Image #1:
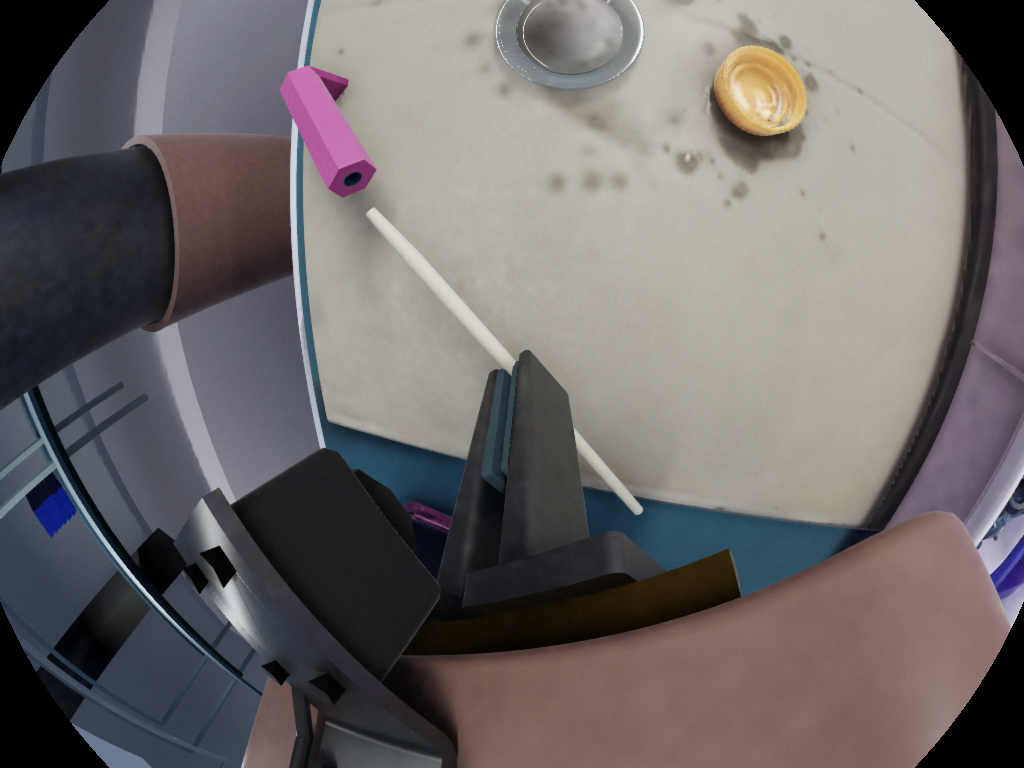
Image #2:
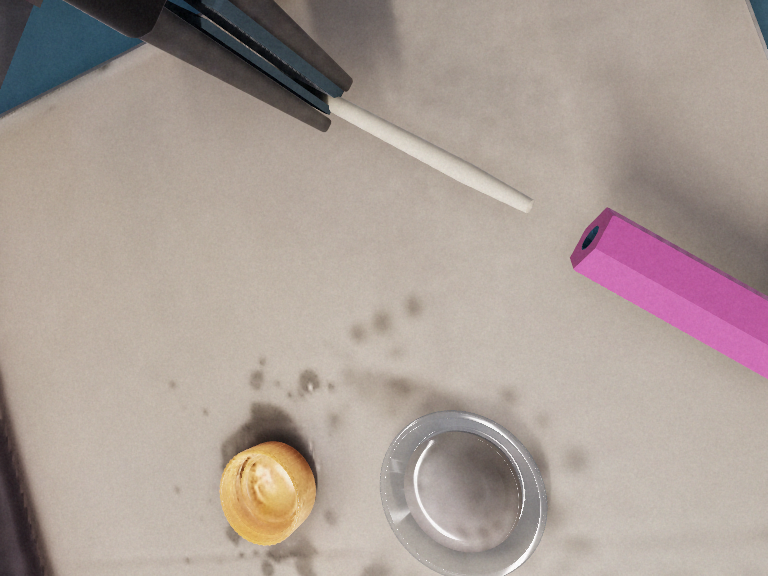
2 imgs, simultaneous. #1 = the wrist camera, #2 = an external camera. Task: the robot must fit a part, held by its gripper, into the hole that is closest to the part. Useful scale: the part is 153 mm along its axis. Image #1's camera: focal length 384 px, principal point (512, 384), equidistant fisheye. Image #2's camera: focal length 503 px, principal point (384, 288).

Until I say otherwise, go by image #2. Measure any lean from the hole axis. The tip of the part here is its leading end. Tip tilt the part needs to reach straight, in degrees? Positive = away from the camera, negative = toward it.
+26°
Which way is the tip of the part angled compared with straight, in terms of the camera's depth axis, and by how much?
Toward the camera, 26°
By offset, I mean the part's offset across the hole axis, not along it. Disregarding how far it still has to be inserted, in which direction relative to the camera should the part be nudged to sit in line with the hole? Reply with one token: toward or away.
away
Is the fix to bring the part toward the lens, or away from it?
Away from the lens, 1.6 mm.
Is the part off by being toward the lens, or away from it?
Toward the lens, 1.6 mm.
